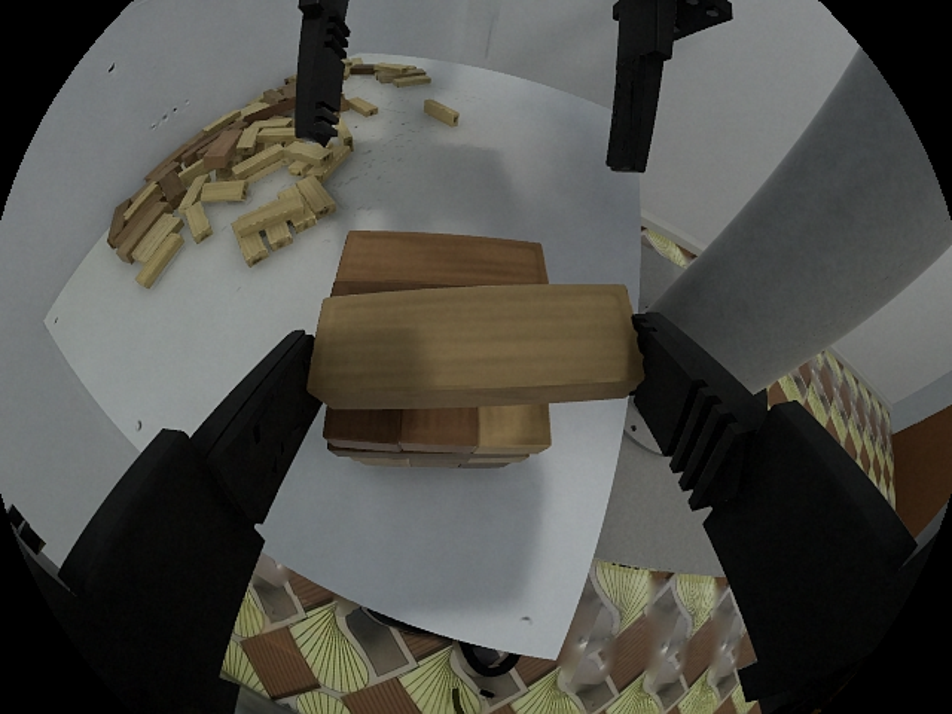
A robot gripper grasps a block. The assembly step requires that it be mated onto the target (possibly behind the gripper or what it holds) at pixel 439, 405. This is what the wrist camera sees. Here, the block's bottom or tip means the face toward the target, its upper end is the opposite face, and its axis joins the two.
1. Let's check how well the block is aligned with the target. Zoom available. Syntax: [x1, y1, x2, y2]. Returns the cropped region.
[210, 120, 700, 610]
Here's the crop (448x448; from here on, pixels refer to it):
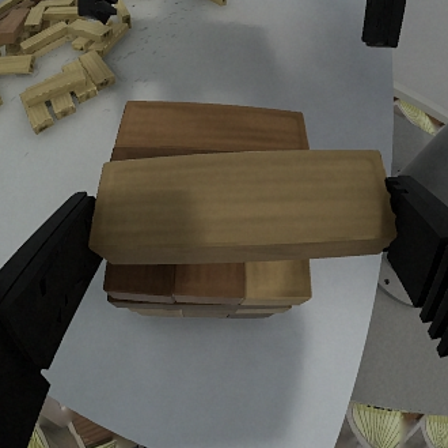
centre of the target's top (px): (209, 260)
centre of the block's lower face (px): (243, 219)
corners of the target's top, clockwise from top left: (176, 225), (244, 228), (246, 297), (171, 295)
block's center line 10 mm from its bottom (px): (241, 200)
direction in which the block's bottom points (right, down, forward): [0.04, 0.41, 0.91]
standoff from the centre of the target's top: 0.025 m
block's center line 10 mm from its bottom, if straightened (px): (250, 199)
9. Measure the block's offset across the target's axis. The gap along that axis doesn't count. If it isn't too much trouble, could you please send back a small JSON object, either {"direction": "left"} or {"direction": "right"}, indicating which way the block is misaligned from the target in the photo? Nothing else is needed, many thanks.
{"direction": "right"}
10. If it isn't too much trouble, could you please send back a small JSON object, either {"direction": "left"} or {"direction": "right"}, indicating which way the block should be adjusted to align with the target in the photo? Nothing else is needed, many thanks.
{"direction": "left"}
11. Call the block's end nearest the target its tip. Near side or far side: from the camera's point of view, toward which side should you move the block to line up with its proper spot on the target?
Near side
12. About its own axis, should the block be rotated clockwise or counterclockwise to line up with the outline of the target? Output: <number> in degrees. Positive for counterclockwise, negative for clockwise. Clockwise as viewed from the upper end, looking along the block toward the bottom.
-1
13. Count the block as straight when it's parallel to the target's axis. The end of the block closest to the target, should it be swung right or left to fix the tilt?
It should be swung left.
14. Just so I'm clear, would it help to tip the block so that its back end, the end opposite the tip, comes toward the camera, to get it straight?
No
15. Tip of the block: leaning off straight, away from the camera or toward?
Away
